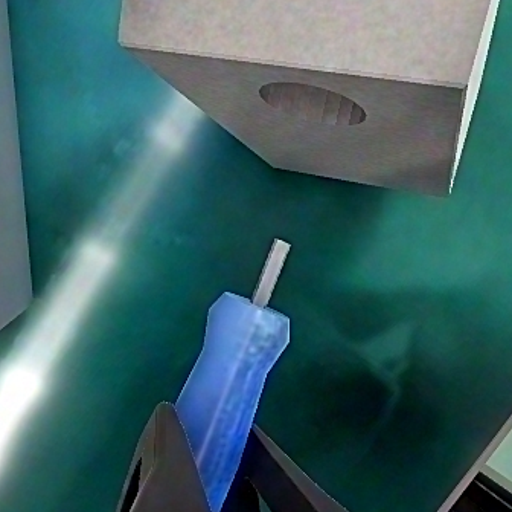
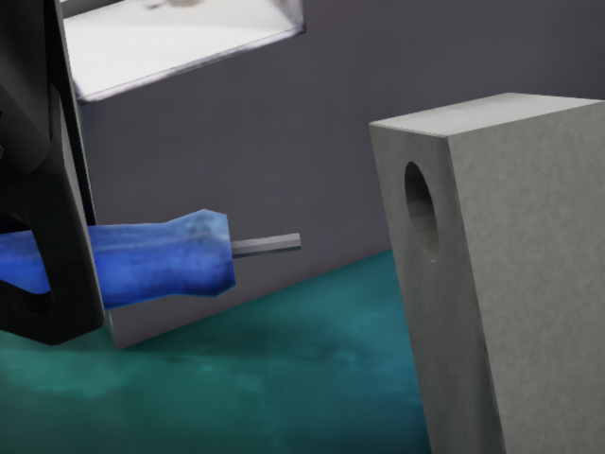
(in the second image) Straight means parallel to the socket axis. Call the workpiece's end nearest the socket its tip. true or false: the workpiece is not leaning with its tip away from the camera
true
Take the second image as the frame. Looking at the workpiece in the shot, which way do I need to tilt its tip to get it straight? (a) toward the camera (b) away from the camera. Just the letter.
b
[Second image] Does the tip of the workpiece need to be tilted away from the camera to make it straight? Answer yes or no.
yes
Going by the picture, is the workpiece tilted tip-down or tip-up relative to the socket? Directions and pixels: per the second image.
tip-down
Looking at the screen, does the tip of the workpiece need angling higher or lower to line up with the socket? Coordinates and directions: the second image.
Higher
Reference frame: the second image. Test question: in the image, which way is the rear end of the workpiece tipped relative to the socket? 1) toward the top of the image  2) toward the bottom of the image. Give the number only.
1
